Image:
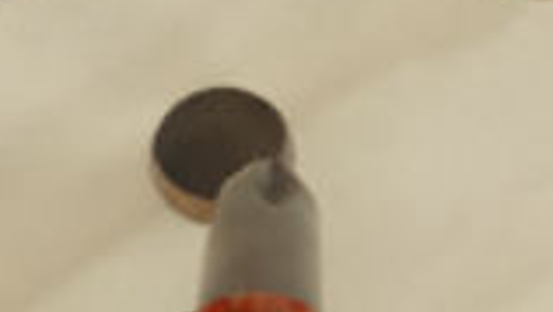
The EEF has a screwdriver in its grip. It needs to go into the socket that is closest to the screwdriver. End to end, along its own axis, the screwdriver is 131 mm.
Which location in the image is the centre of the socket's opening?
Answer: (223, 157)
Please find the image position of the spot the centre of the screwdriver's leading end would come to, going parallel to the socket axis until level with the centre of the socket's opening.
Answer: (259, 153)
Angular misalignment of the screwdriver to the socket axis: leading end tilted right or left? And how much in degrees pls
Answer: 7° right
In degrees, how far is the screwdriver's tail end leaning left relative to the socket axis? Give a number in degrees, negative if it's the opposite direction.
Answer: 7
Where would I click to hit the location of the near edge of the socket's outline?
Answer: (204, 90)
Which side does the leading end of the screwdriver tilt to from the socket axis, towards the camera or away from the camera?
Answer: towards
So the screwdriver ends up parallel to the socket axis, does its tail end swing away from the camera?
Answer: no
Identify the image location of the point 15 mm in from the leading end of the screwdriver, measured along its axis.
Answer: (263, 238)
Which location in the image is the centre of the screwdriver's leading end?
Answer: (267, 177)
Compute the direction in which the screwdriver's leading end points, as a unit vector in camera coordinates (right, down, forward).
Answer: [0.08, -0.30, 0.95]
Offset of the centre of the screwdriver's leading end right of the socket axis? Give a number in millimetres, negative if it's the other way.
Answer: 3.7
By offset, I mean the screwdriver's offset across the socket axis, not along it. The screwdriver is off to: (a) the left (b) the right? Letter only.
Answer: b
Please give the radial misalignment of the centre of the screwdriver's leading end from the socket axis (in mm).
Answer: 3.8
